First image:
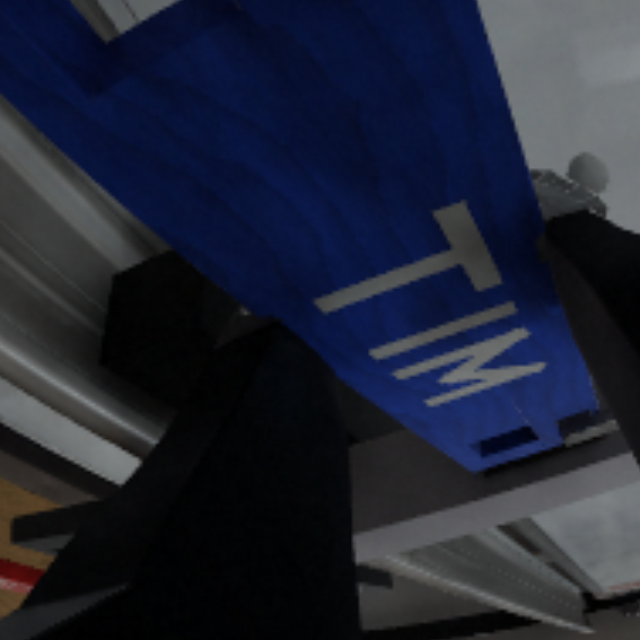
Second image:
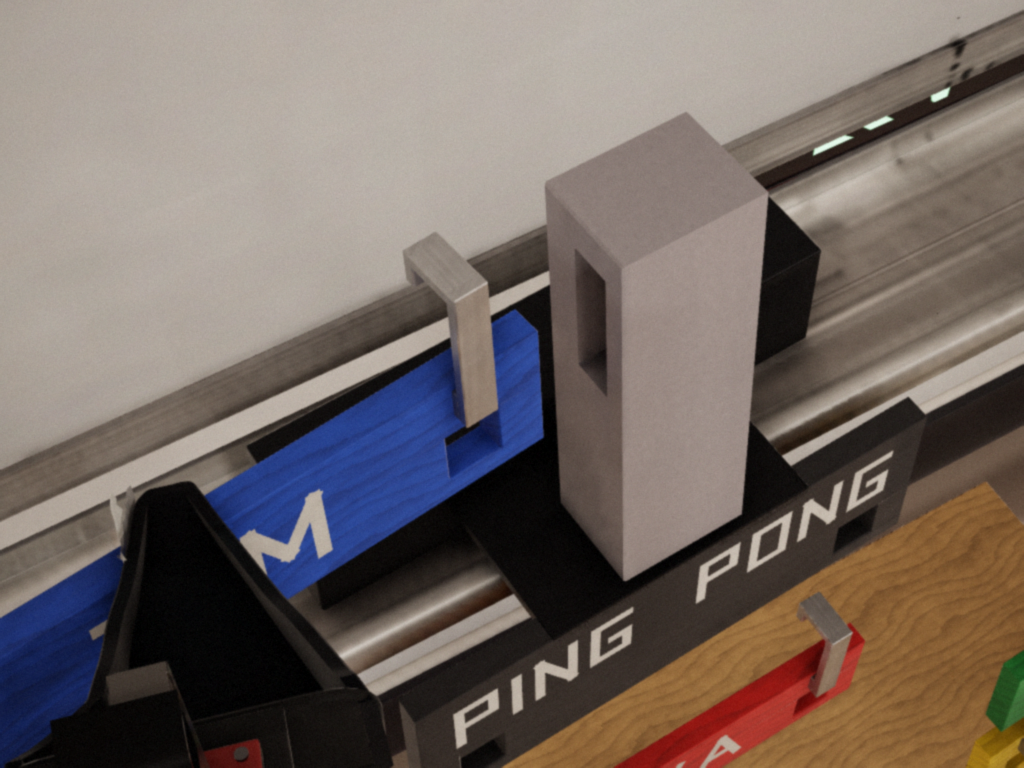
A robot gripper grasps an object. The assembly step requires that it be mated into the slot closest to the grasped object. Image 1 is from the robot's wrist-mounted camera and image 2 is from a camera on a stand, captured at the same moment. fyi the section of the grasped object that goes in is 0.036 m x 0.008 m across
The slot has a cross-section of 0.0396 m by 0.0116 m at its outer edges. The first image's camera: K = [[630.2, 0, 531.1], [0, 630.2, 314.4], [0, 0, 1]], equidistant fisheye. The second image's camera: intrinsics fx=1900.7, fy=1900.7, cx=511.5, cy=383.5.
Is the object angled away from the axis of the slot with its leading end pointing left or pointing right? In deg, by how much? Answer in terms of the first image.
Left, 2 degrees

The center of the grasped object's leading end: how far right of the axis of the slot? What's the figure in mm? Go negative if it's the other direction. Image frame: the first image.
+3.8

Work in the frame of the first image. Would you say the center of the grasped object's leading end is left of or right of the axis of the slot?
Right

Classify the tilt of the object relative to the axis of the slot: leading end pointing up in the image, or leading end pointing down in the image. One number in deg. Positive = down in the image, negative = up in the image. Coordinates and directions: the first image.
-4

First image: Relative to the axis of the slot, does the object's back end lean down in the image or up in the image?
Down

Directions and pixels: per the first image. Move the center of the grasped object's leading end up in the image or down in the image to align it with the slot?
Up

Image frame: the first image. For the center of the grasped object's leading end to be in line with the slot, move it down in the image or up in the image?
Up
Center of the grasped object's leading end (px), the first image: x=533, y=437
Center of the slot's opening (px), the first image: x=534, y=442
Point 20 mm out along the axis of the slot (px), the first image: x=519, y=420
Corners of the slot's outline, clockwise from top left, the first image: x=466, y=444, x=593, y=403, x=605, y=438, x=475, y=480
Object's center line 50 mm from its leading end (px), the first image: x=486, y=375
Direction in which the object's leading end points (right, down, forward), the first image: [0.18, 0.41, 0.90]
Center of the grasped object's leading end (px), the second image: x=530, y=374
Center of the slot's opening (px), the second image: x=591, y=324
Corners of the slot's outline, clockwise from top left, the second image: x=574, y=247, x=605, y=281, x=607, y=397, x=578, y=364
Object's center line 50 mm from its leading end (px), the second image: x=333, y=496
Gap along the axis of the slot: 19.3 mm
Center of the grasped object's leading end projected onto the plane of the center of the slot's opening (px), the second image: x=606, y=334
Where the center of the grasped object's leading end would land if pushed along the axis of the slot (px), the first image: x=547, y=457

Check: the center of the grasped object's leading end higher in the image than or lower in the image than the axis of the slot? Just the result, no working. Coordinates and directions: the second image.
Lower

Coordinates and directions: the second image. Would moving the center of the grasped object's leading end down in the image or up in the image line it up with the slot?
Up
